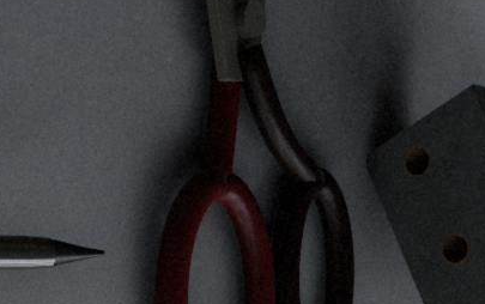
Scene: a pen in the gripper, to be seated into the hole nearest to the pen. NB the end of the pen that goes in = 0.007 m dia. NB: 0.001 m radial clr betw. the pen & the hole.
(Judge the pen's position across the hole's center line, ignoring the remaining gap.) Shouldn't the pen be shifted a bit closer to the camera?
Yes
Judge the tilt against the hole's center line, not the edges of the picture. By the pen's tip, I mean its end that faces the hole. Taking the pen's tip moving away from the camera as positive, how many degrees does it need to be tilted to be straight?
13°
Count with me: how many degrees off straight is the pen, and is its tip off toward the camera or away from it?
13 degrees, toward the camera.
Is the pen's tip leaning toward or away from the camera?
It's leaning toward the camera.
